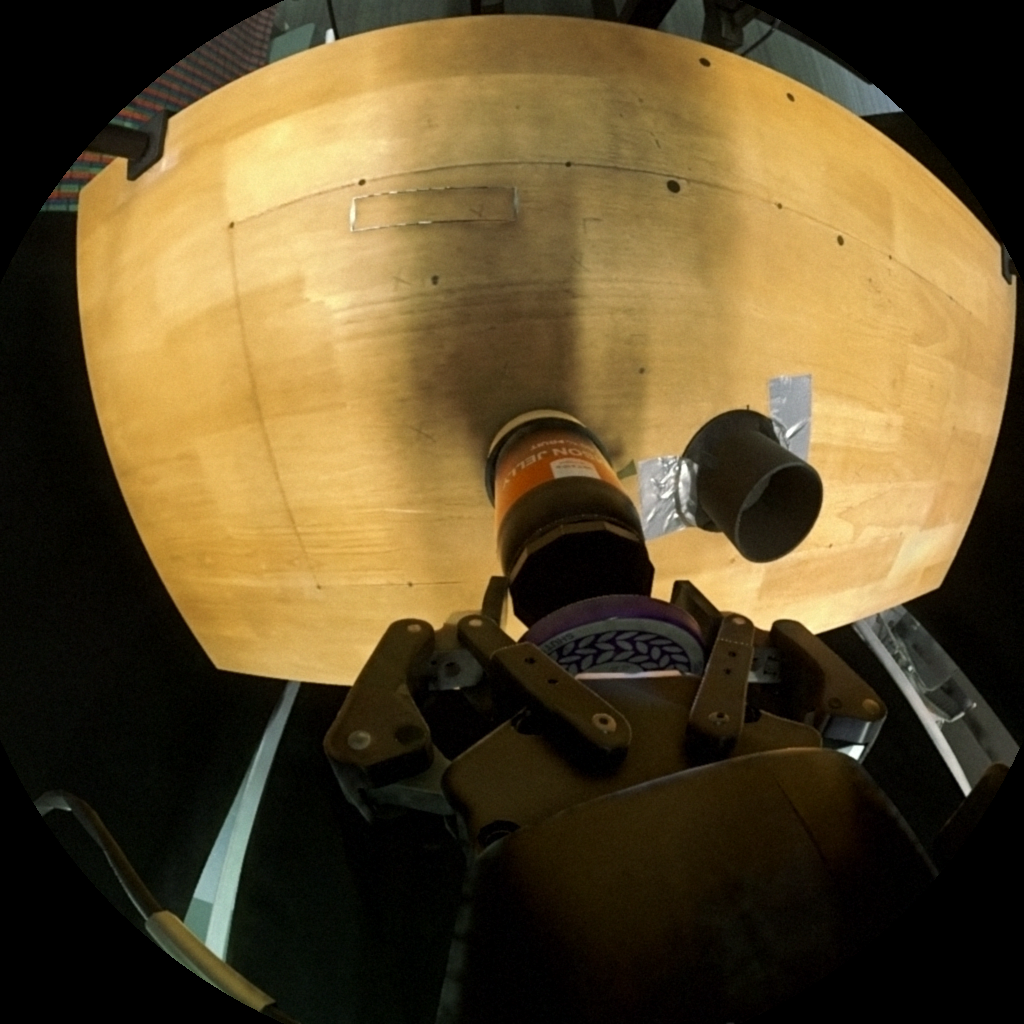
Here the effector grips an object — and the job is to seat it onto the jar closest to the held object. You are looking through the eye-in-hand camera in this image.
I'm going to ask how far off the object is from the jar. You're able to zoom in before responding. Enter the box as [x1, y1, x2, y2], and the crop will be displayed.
[440, 460, 770, 790]
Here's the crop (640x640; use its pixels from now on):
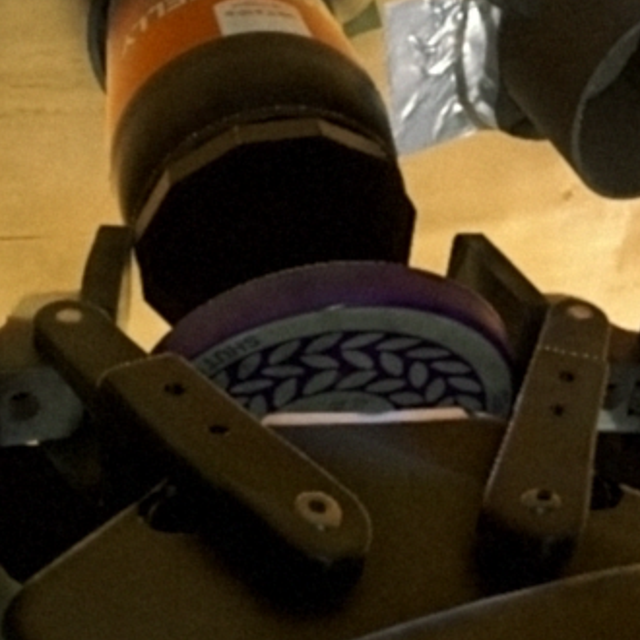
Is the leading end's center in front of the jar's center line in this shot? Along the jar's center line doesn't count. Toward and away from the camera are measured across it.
No
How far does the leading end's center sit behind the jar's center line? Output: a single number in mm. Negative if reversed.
2
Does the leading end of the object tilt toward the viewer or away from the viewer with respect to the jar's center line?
Away
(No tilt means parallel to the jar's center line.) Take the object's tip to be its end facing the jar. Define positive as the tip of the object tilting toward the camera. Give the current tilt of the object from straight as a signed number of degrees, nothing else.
-2
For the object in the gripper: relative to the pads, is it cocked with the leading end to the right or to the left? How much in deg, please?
Unclear from this view: somewhere between 6° left and 40° right. A closer look or another angle would help.
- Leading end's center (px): (324, 405)
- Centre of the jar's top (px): (281, 258)
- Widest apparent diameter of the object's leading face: 383 px
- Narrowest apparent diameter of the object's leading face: 236 px
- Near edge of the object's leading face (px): (287, 268)
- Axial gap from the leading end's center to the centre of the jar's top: 38 mm
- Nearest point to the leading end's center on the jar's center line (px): (319, 398)
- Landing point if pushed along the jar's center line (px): (285, 265)
